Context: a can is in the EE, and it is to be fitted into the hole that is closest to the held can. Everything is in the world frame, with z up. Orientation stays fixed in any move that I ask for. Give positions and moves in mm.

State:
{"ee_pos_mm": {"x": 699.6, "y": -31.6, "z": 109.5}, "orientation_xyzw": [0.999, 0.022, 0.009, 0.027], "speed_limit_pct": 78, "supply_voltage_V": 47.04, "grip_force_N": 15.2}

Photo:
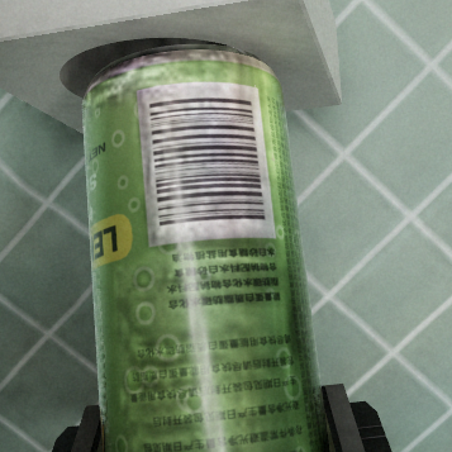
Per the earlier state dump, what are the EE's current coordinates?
{"x": 699.6, "y": -31.6, "z": 109.5}
